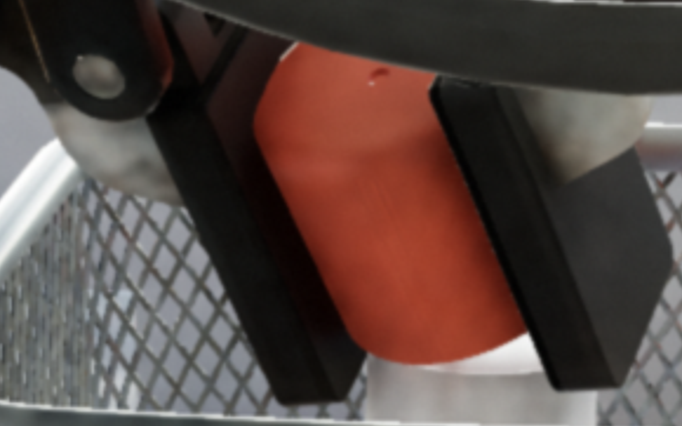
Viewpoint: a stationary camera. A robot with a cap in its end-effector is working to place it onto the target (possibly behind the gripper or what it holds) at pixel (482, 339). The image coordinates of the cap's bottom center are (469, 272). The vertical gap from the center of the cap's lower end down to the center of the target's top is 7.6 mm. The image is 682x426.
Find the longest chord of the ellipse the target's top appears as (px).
229

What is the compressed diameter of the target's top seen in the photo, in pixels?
69

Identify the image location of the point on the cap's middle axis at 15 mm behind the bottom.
(417, 159)

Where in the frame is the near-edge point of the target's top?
(482, 374)

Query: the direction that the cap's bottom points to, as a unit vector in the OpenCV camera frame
[0.32, 0.74, 0.58]

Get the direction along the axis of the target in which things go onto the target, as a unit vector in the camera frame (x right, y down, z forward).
[-0.03, 0.97, 0.26]

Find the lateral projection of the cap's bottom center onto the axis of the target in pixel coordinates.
(484, 265)

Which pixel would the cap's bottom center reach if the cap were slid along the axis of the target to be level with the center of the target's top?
(468, 345)

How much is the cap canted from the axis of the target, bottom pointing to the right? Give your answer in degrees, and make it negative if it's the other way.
20.8

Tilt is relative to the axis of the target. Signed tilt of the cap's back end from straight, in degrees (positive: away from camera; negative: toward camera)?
-23.2°

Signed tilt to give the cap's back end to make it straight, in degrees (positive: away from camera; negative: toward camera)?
+23.2°

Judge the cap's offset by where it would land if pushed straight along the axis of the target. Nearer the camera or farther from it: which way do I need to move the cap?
Farther from it.

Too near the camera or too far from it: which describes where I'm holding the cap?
Too near the camera.
